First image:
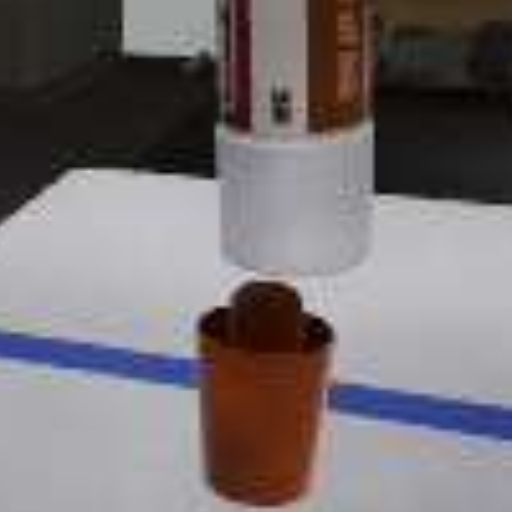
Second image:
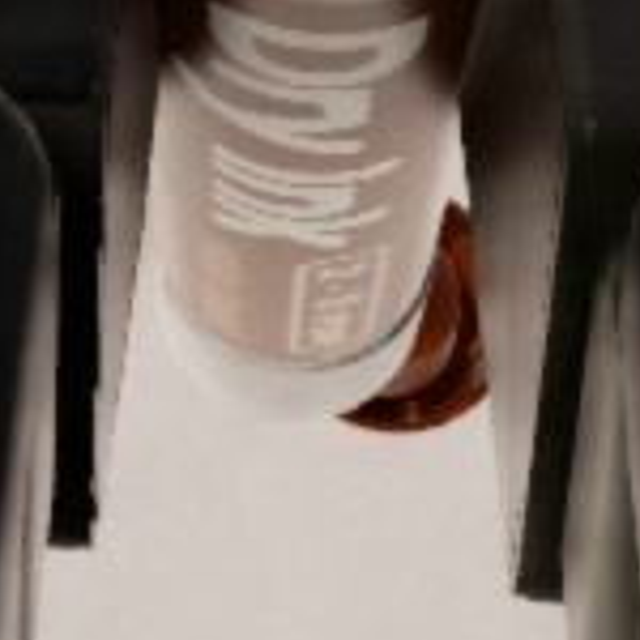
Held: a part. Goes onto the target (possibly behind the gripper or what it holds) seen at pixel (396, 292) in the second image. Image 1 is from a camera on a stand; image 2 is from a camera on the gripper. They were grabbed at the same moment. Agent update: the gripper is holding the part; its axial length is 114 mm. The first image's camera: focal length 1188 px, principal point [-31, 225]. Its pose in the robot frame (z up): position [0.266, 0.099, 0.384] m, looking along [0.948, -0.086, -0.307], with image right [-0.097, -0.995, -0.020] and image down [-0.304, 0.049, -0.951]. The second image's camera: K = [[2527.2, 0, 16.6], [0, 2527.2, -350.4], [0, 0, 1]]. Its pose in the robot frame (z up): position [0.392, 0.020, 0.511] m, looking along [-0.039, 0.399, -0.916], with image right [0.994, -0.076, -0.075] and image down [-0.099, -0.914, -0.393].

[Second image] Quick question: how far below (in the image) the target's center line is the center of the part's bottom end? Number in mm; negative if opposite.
1
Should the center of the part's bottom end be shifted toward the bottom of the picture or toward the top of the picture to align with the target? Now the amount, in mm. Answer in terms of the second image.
up, 1 mm
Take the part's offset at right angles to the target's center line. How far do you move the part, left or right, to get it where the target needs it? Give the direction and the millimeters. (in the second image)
8 mm right
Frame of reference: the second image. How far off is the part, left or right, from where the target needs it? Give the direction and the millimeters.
8 mm left
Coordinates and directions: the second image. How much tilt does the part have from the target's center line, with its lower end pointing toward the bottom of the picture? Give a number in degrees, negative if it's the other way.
4
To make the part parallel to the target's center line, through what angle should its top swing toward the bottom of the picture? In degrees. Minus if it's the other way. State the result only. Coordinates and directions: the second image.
4
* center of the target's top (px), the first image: [267, 288]
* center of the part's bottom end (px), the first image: [295, 252]
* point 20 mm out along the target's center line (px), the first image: [276, 140]
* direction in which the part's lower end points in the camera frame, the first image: [0.10, 0.95, 0.31]
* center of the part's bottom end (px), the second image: [287, 288]
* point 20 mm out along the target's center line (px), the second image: [416, 241]
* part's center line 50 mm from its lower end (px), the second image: [309, 50]
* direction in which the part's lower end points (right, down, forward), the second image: [0.07, 0.46, 0.88]
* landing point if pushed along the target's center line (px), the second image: [285, 306]
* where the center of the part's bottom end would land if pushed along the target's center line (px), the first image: [291, 311]
